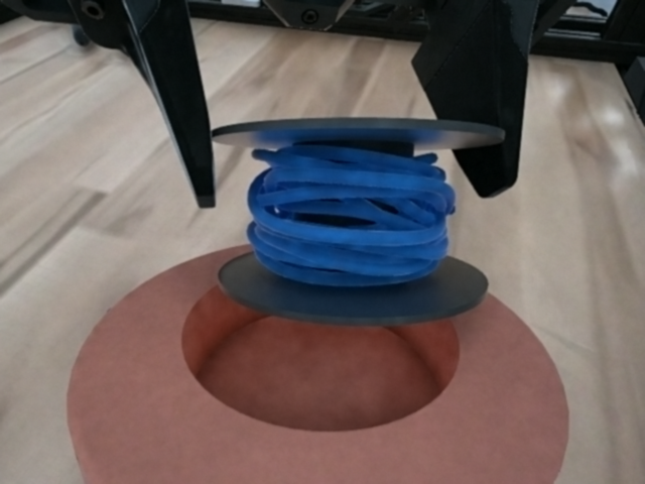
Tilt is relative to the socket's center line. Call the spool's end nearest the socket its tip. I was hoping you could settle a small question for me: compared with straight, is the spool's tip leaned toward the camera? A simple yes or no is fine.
Yes
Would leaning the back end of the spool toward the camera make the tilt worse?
No
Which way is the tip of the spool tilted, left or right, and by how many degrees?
Right, 3 degrees
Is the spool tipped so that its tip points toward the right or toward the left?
Its tip points toward the right.
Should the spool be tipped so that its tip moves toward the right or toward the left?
Its tip should move toward the left.
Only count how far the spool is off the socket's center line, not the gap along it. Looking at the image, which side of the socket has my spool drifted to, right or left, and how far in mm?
Right, 6.8 mm
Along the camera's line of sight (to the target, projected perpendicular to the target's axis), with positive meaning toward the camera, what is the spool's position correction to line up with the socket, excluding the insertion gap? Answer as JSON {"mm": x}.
{"mm": 6.9}
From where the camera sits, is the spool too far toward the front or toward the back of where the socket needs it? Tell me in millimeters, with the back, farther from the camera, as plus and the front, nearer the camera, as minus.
+6.9 mm
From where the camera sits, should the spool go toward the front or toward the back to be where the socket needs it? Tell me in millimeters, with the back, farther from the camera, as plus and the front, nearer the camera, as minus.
-6.9 mm
